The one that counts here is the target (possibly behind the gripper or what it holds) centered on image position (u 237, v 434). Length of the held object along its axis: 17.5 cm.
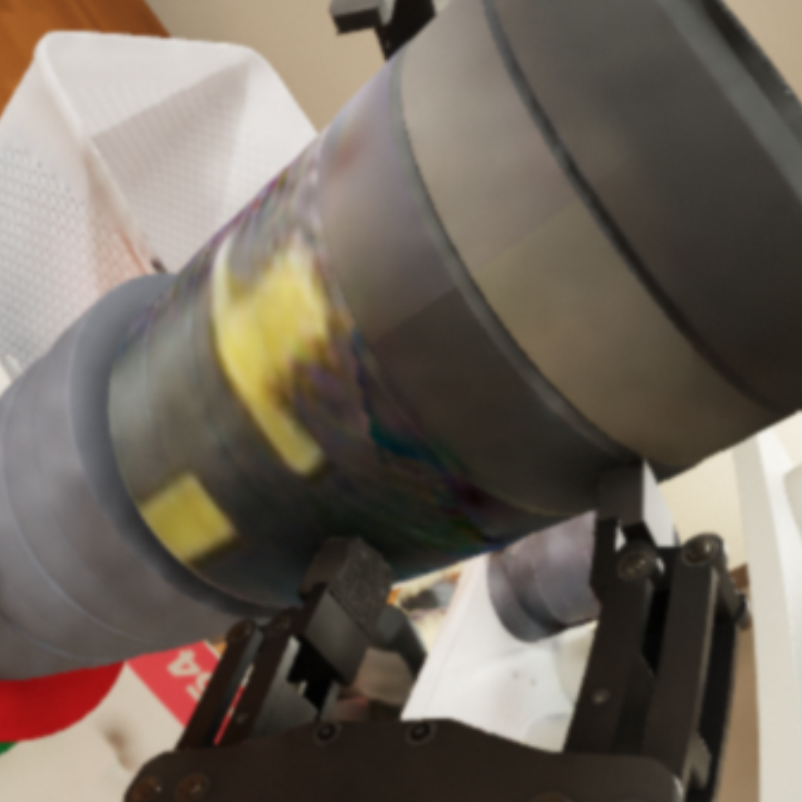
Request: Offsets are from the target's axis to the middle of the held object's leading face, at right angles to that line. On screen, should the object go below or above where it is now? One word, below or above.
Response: above

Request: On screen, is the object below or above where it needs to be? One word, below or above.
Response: below

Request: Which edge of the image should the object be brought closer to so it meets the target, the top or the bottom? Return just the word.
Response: top

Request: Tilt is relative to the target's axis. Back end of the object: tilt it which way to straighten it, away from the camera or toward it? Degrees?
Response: Away from the camera, 10°

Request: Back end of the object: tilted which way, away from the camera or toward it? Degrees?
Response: Toward the camera, 10°

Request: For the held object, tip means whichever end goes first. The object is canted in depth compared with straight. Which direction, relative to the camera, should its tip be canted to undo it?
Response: Toward the camera
